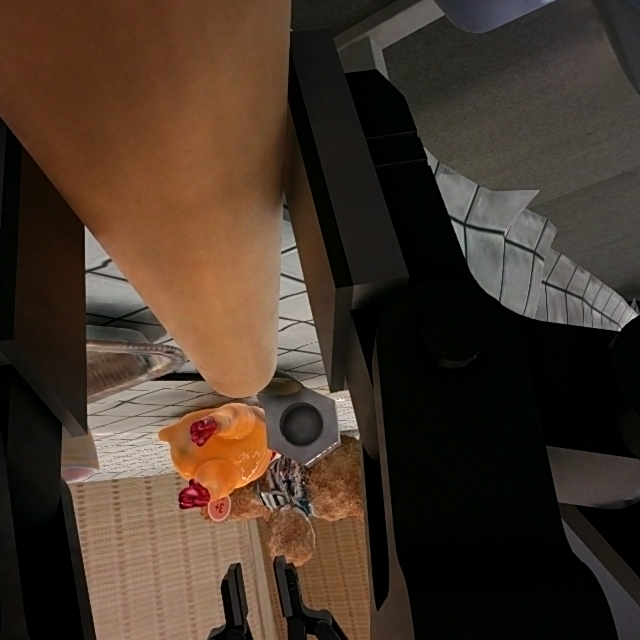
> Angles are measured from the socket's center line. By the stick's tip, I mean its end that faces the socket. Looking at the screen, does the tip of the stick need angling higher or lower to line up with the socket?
Lower

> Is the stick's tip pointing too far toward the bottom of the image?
No

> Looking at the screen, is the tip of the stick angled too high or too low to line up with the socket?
Too high

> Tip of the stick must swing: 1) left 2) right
2
